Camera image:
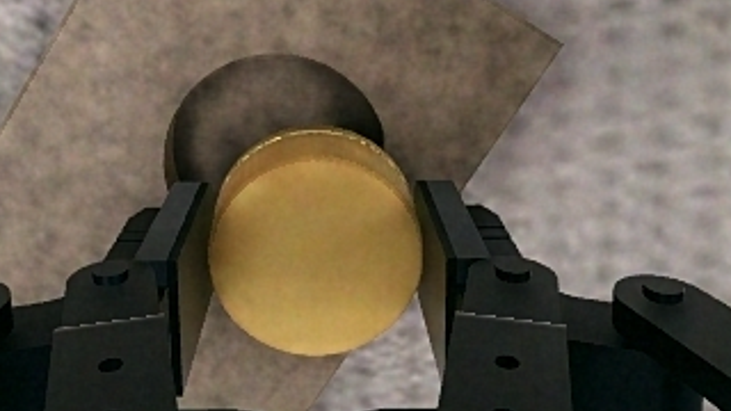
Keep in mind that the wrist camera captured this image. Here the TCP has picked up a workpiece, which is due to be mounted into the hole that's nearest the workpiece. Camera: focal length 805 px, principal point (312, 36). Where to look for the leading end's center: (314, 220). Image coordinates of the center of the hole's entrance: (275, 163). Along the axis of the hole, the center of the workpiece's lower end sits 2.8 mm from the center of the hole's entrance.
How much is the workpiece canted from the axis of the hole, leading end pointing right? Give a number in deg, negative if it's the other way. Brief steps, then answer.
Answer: Leading end at (314, 220)
10 mm back along its center line: (315, 241)
If it were straight, that would be at (315, 241)
The difference has a component of 0.4 px right
At about 5.3 px/mm, that's 0.4 / 5.3 = 0.1 mm
Its rear end leans asin(0.1 / 10) = 1° that way, so its leading end points left
Answer: -1

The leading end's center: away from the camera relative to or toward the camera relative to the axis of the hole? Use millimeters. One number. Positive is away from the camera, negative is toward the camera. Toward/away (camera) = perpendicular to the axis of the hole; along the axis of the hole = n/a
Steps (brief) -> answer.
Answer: Leading end at (314, 220), hole at (275, 163)
Gap along the axis ≈ 2.8 mm
Pushed straight in, it lands at (314, 214)
Its miss has a component of 49.0 px away from the camera
Scale that way ≈ 4.68 px/mm
Offset = 49.0 / 4.68 = 10.5 mm
Answer: 10.5

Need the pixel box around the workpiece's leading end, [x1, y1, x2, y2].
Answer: [215, 124, 413, 311]

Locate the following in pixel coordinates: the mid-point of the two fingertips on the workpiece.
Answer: (314, 240)

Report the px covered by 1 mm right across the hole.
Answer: 5.0

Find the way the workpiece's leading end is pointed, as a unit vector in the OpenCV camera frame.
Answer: [-0.01, -0.19, 0.98]

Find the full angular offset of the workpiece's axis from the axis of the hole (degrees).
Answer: 1°
